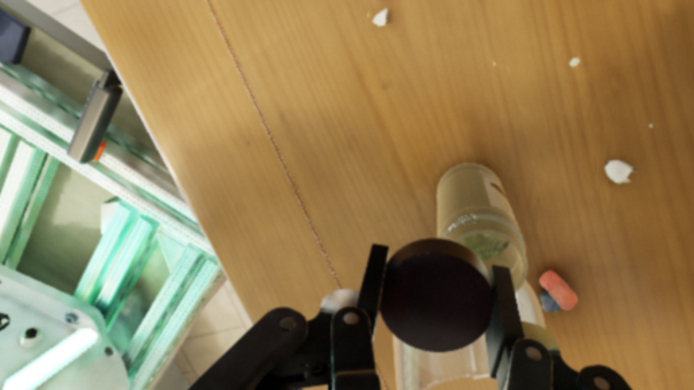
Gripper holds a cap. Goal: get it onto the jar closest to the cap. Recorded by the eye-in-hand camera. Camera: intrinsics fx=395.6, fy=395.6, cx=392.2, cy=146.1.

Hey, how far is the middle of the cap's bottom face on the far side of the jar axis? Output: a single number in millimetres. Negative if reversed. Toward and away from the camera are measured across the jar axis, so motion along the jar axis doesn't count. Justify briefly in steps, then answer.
Leading end at (435, 286), jar at (483, 267)
Gap along the axis ≈ 19.0 mm
Pushed straight on, it lands at (435, 260)
Its miss has a component of 10.1 px closer to the camera
Scale that way ≈ 1.94 px/mm
Offset = 10.1 / 1.94 = 5.2 mm
Answer: -5.2
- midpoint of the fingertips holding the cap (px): (435, 270)
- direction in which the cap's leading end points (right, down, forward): [0.10, -0.27, 0.96]
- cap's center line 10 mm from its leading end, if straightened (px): (435, 302)
